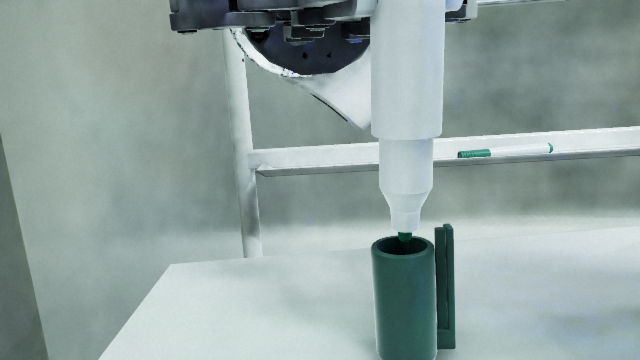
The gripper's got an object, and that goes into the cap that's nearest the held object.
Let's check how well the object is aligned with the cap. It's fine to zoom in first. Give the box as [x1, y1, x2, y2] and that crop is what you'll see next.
[310, 150, 480, 320]
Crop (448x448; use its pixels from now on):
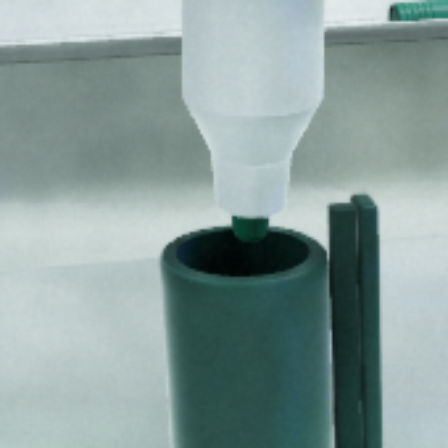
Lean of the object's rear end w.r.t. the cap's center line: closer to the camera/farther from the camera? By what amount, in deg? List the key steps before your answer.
Lower end at [250, 240]
20 mm back along its center line: [252, 55]
If it were straight, that would be at [244, 51]
The difference has a component of 3.6 px closer to the camera
At about 2.05 px/mm, that's 3.6 / 2.05 = 1.8 mm
Its rear end leans asin(1.8 / 20) = 5° that way, so its lower end points farther from the camera
=> Closer, 5°
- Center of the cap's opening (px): [242, 252]
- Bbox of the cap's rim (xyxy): [176, 229, 310, 277]
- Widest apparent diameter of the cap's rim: 134 px
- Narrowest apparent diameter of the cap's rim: 48 px
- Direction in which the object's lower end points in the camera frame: [0.05, 0.95, 0.30]
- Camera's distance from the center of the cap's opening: 13.2 cm
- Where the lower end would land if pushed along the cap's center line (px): [251, 258]
